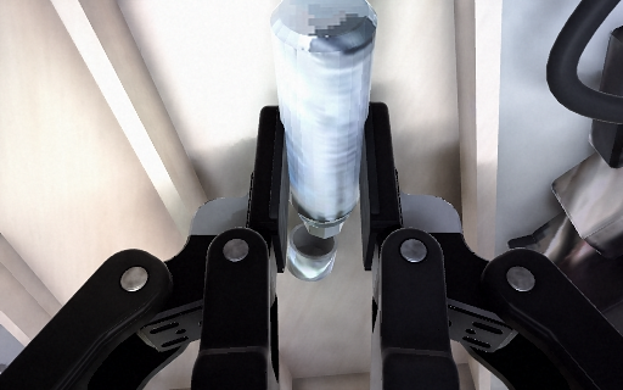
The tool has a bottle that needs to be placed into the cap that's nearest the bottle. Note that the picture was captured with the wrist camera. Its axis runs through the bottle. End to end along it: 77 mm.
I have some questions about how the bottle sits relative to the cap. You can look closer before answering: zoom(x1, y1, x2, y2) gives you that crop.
zoom(210, 110, 430, 330)
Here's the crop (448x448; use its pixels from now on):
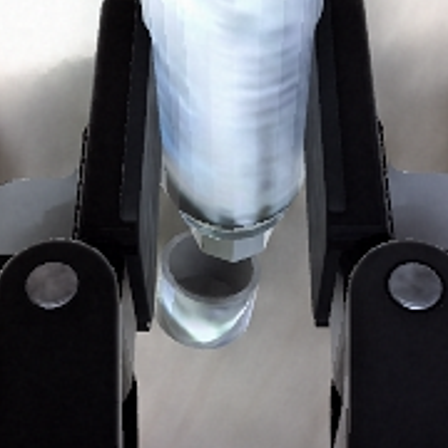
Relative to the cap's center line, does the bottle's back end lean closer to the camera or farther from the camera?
closer
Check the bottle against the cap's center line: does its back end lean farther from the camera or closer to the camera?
closer
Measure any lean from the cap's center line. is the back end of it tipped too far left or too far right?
left
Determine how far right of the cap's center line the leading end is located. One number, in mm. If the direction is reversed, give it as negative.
2
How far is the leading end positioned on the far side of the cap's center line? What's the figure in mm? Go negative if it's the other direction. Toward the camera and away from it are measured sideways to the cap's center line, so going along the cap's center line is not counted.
-3
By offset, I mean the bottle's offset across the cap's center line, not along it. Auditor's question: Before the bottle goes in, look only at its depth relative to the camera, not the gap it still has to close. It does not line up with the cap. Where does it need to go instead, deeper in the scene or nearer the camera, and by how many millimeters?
Deeper in the scene, 3 mm
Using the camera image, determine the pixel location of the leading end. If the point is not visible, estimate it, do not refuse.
(232, 226)
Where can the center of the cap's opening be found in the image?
(210, 265)
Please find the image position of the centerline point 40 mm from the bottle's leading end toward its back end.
(231, 57)
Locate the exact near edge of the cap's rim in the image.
(203, 297)
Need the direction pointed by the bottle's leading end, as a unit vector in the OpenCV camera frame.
[0.02, 0.59, 0.81]
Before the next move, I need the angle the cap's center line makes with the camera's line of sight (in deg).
42.3°
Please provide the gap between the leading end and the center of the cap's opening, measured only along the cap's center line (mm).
13 mm
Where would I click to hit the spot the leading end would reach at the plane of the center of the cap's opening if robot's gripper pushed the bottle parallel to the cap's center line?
(220, 280)
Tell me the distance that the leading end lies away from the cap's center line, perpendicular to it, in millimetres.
4 mm
